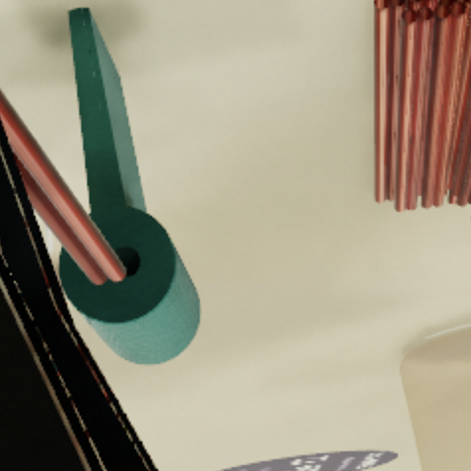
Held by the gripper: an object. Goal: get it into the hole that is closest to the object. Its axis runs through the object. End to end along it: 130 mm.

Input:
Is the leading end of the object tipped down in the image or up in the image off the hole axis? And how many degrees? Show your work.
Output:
Leading end at [107, 274]
50 mm back along its center line: [34, 176]
If it were straight, that would be at [42, 180]
The difference has a component of 5.3 px up in the image
At about 7.7 px/mm, that's 5.3 / 7.7 = 0.7 mm
Its tail end leans asin(0.7 / 50) = 1° that way, so its leading end points down in the image
Answer: Down, 1°
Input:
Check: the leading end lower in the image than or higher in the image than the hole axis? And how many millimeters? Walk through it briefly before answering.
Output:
Leading end at [107, 274], hole at [116, 263]
Gap along the axis ≈ 14.4 mm
Pushed straight in, it lands at [122, 294]
Its miss has a component of 31.7 px down in the image
Scale that way ≈ 6.09 px/mm
Offset = 31.7 / 6.09 = 5.2 mm
Answer: Lower, 5.2 mm
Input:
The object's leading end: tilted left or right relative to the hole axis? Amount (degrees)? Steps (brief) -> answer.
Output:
Leading end at [107, 274]
50 mm back along its center line: [34, 176]
If it were straight, that would be at [42, 180]
The difference has a component of 7.4 px left
At about 7.77 px/mm, that's 7.4 / 7.77 = 1.0 mm
Its tail end leans asin(1.0 / 50) = 1° that way, so its leading end points right
Answer: Right, 1°
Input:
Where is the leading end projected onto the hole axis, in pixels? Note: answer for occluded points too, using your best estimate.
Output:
[101, 241]
